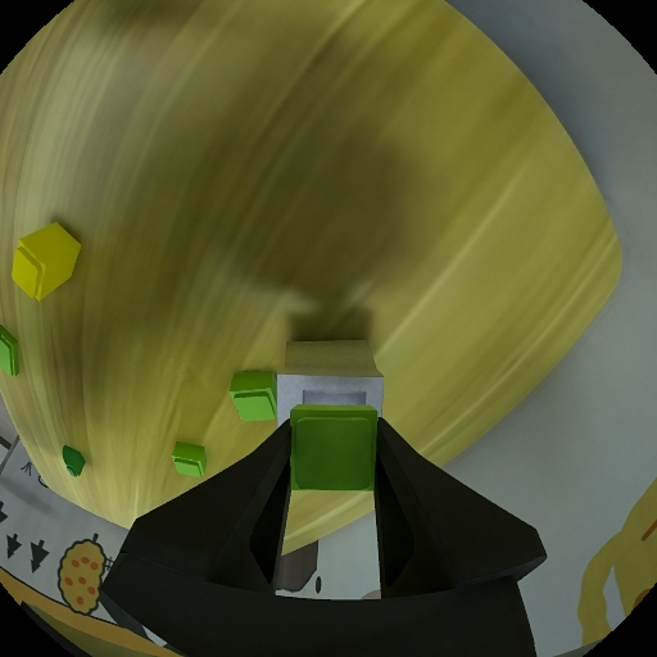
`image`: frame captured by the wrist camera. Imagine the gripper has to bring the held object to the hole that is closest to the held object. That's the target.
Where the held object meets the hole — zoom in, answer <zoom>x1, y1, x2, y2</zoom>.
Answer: <zoom>270, 350, 410, 490</zoom>
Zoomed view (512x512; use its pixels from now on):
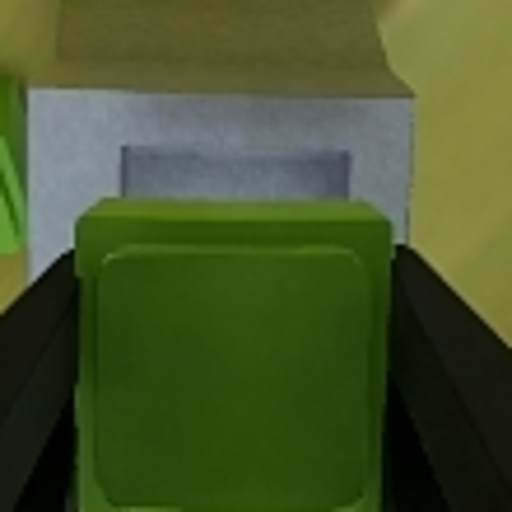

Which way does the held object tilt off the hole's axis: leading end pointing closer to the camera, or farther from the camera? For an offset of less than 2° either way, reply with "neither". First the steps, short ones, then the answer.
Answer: Leading end at [232, 332]
20 mm back along its center line: [232, 377]
If it were straight, that would be at [232, 409]
The difference has a component of 30.3 px closer to the camera
At about 8.85 px/mm, that's 30.3 / 8.85 = 3.4 mm
Its tail end leans asin(3.4 / 20) = 10° that way, so its leading end points farther from the camera
Answer: farther

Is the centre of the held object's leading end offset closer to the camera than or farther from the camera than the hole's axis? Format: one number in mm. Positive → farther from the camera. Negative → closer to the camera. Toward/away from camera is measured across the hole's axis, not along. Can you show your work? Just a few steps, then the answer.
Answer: Leading end at [232, 332], hole at [232, 259]
Gap along the axis ≈ 32.6 mm
Pushed straight in, it lands at [232, 247]
Its miss has a component of 12.5 px closer to the camera
Scale that way ≈ 6.38 px/mm
Offset = 12.5 / 6.38 = 2.0 mm
Answer: -2.0

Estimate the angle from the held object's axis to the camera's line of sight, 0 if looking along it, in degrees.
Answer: 13°

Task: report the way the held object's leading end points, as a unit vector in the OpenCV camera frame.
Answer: [0.02, 0.16, 0.99]
